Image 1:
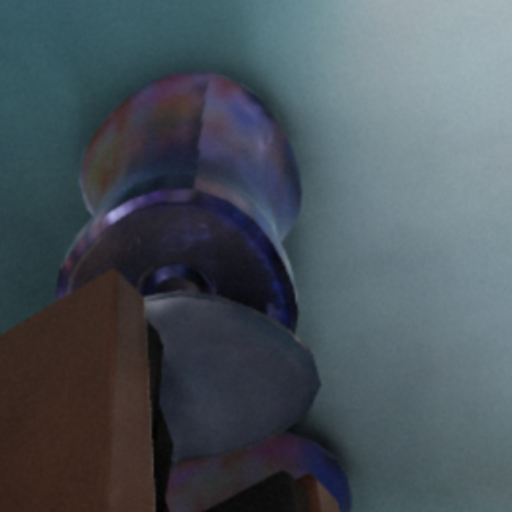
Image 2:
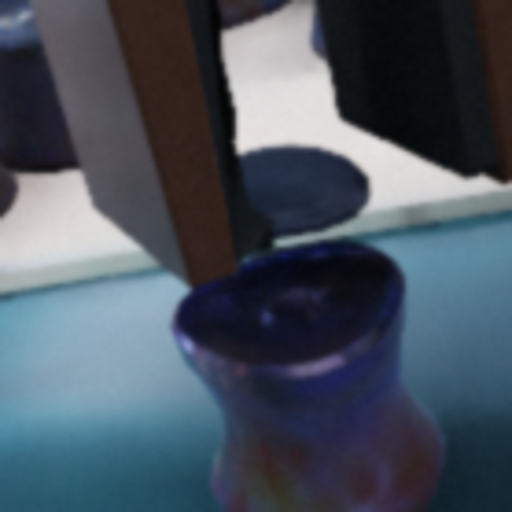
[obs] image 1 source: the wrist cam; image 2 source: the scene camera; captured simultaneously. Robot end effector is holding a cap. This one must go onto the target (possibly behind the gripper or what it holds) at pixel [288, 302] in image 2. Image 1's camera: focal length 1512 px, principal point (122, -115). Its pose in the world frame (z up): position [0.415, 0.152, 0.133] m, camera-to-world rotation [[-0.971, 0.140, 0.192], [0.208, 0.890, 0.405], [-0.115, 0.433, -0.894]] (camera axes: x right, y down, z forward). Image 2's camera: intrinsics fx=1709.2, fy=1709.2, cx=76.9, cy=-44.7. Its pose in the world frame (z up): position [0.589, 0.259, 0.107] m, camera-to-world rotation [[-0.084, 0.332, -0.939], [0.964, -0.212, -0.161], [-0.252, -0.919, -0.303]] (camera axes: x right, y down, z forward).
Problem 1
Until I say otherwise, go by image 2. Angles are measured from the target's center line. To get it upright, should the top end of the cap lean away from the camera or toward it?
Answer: toward
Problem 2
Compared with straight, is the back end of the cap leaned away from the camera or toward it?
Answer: Away from the camera
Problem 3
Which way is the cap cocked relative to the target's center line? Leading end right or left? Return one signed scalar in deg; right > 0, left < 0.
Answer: -5
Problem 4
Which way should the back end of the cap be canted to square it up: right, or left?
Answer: It should be canted left.
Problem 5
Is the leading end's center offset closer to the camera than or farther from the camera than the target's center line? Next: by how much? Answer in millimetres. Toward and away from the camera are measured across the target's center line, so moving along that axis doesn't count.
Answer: Farther, 2.7 mm
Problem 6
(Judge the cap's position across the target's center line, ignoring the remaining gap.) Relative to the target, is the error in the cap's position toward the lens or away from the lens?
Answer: Away from the lens
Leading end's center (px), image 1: (199, 373)
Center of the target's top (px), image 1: (176, 297)
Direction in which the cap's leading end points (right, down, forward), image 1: [0.03, -0.49, 0.87]
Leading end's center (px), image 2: (269, 198)
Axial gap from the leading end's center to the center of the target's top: 9.8 mm
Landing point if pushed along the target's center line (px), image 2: (291, 286)
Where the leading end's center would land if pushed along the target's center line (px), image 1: (206, 298)
